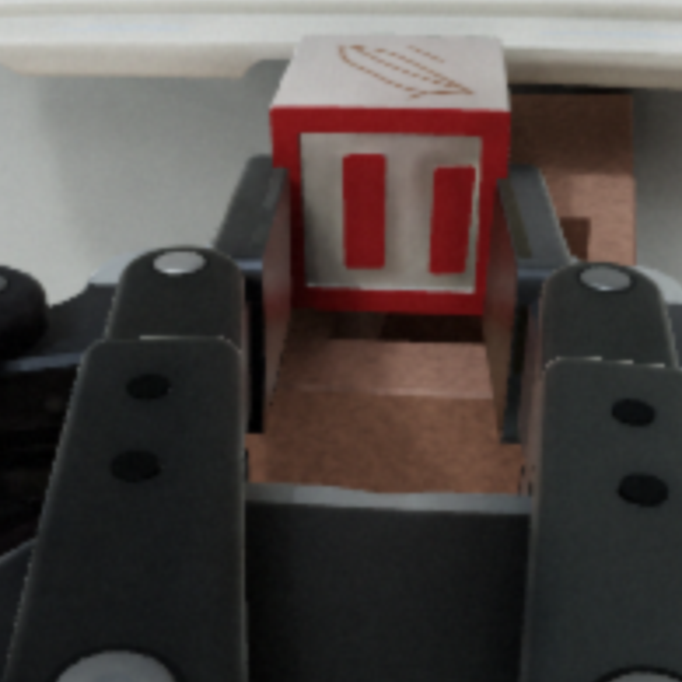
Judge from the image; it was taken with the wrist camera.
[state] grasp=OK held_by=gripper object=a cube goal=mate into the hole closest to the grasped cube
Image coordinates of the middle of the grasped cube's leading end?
(396, 258)

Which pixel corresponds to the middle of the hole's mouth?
(470, 274)

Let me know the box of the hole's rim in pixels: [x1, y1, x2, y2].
[329, 215, 590, 348]

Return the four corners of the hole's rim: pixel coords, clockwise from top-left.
(379, 215), (590, 218), (582, 348), (329, 339)

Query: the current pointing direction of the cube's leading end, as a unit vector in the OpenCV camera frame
[0.04, 0.85, 0.53]

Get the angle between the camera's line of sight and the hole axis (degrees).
57.6 deg

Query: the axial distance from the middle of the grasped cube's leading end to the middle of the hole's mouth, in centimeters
0.4 cm

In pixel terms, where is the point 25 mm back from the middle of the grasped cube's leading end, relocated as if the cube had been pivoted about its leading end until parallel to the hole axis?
(377, 102)

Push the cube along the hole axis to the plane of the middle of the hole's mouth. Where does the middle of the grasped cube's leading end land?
(398, 279)

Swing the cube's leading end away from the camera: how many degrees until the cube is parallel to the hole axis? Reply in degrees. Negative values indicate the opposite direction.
1.3

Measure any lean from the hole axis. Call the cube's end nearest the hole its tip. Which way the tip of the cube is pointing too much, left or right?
It points too much to the left.

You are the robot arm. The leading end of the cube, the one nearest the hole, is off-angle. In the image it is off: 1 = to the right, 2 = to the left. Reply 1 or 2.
2

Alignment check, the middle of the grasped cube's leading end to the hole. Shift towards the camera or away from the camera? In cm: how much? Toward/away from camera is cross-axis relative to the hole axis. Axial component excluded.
0.0 cm

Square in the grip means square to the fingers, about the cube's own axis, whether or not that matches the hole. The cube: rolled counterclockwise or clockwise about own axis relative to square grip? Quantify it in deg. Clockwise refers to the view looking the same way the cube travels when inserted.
clockwise, 2.8 deg

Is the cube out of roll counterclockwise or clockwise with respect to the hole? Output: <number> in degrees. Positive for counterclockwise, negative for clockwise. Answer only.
7.6
